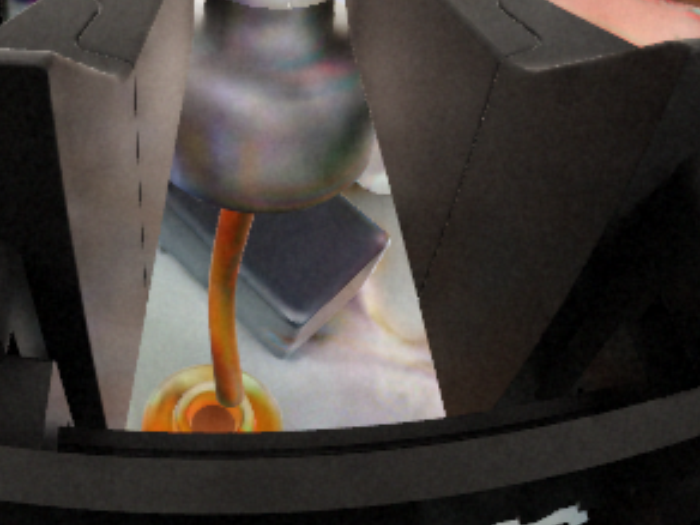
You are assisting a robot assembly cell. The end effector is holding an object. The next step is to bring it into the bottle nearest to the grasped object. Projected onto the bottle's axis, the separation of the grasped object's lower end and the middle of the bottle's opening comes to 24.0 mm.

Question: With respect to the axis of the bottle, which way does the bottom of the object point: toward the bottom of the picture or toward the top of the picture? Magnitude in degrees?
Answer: Down, 17°
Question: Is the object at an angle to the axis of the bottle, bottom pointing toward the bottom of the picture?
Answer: Yes
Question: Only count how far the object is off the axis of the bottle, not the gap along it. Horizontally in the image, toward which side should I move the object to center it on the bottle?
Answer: The left.
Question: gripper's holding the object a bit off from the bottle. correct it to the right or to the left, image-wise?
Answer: to the left
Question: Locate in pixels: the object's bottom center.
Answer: (229, 397)
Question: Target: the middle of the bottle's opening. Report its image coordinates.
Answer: (214, 414)
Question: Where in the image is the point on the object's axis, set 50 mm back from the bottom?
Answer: (240, 275)
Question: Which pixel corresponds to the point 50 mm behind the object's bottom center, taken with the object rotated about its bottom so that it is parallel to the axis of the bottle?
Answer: (242, 342)
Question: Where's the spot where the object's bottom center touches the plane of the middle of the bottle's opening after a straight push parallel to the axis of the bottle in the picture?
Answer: (225, 415)
